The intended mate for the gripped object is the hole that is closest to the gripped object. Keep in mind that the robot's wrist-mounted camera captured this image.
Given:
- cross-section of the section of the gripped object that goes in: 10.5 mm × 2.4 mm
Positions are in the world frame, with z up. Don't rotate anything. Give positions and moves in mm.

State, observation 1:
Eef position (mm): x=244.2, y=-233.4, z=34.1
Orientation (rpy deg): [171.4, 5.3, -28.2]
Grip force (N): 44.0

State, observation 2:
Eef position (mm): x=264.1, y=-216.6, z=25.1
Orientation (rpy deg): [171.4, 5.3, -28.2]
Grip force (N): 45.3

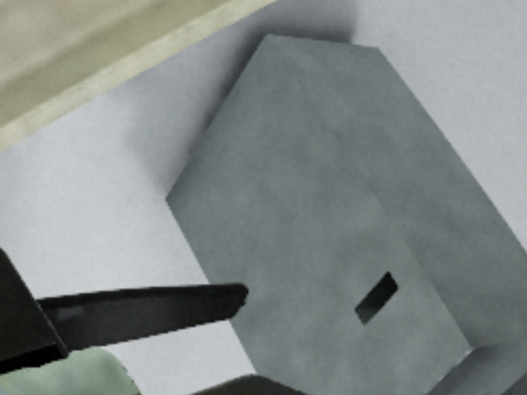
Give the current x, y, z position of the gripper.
x=264.1, y=-216.6, z=25.1

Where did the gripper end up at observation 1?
x=244.2, y=-233.4, z=34.1

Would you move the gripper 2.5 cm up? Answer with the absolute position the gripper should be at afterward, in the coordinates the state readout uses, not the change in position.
x=264.1, y=-216.6, z=50.1
